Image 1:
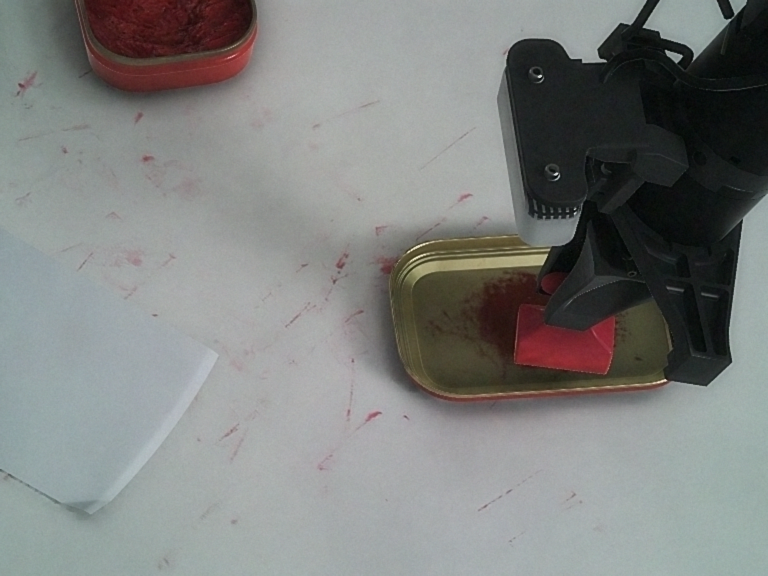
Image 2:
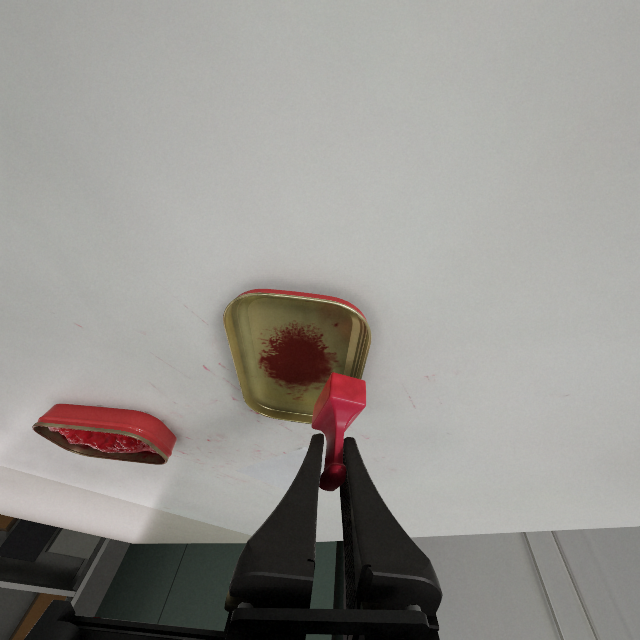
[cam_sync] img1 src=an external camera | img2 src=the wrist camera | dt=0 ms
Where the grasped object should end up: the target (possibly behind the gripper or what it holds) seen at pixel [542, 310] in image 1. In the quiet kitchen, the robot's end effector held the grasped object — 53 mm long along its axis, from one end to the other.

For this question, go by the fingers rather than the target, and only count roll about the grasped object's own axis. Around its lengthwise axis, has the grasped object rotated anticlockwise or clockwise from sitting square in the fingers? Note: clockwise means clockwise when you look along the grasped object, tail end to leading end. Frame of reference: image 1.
Clockwise
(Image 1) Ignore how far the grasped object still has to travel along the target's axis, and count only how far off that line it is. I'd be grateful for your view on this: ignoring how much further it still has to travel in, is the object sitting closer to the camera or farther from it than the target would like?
closer
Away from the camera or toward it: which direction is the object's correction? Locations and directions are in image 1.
Away from the camera.
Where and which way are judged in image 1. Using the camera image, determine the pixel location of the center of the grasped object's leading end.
(561,349)
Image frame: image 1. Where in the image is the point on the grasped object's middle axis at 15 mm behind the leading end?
(565,330)
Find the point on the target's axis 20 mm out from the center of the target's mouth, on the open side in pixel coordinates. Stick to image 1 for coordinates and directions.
(548,284)
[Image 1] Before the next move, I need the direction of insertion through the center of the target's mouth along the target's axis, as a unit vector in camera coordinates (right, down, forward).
[-0.07, 0.58, 0.81]
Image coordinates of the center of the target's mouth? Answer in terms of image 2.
(296,375)
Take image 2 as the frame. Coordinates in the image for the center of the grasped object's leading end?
(338,393)
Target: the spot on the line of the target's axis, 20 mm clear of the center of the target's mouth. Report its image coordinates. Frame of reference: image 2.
(290,402)
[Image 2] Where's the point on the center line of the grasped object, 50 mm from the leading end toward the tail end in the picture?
(331,481)
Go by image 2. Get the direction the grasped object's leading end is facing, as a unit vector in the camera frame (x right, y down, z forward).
[0.11, -0.68, 0.73]
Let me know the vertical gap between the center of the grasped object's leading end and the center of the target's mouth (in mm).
11 mm
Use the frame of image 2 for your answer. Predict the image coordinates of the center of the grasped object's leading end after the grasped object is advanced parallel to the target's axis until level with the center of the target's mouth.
(339,379)
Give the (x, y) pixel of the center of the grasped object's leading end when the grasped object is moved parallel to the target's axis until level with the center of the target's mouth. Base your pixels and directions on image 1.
(558,363)
